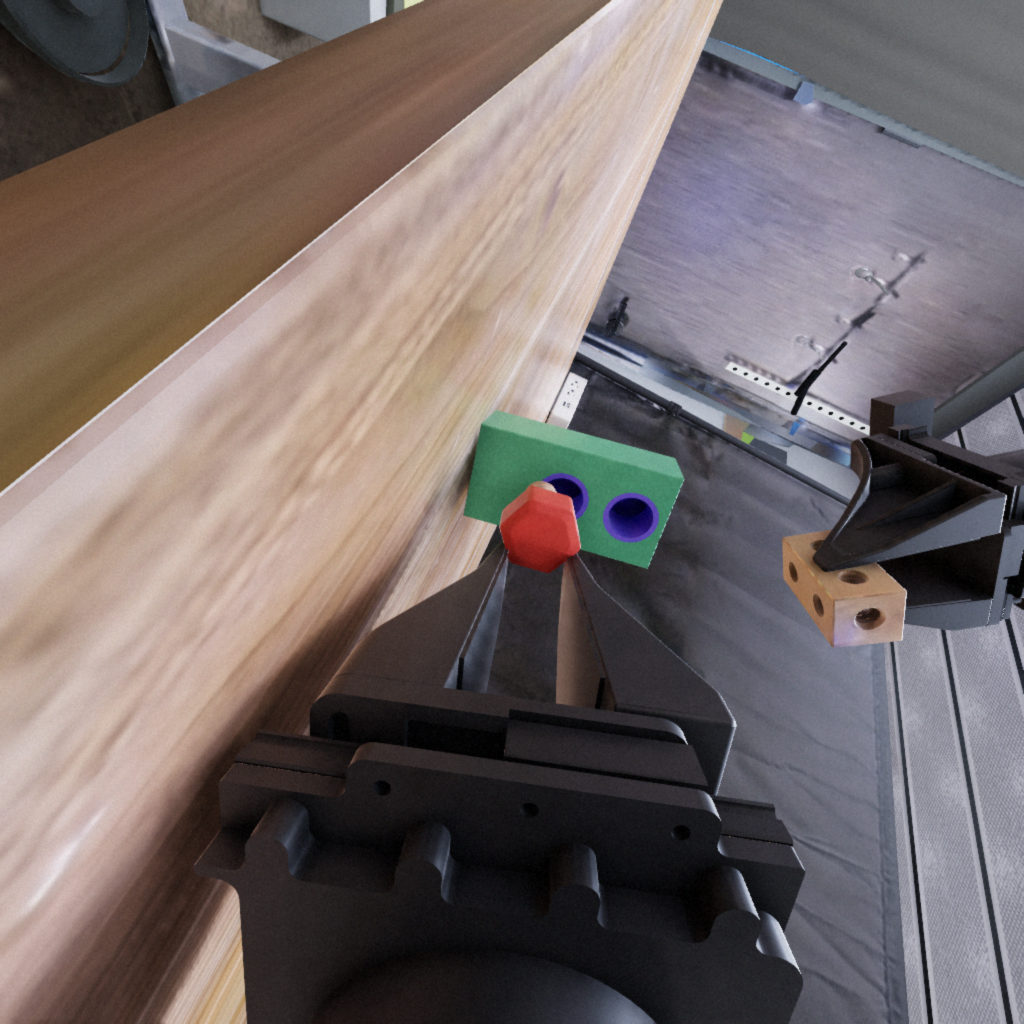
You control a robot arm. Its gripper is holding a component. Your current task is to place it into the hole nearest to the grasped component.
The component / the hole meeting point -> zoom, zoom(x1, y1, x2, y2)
zoom(460, 400, 610, 550)
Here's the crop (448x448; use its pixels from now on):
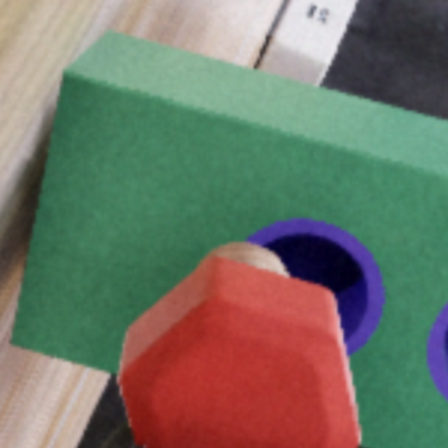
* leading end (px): (240, 285)
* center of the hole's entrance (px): (303, 294)
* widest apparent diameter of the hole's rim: 130 px
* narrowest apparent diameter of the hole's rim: 119 px
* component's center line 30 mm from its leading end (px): (239, 396)
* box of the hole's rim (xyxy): [239, 233, 368, 353]
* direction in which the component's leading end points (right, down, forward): [0.06, -0.42, 0.90]
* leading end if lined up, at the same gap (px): (297, 315)
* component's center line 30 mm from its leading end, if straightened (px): (202, 387)
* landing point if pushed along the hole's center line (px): (248, 265)
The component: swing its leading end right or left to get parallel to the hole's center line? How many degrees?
right, 8 deg
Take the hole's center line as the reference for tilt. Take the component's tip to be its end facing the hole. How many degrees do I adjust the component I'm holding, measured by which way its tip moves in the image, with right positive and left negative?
8°
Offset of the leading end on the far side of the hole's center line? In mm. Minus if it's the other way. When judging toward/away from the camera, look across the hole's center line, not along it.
-1.7
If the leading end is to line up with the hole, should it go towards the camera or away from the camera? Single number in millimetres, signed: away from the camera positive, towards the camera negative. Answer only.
+1.7
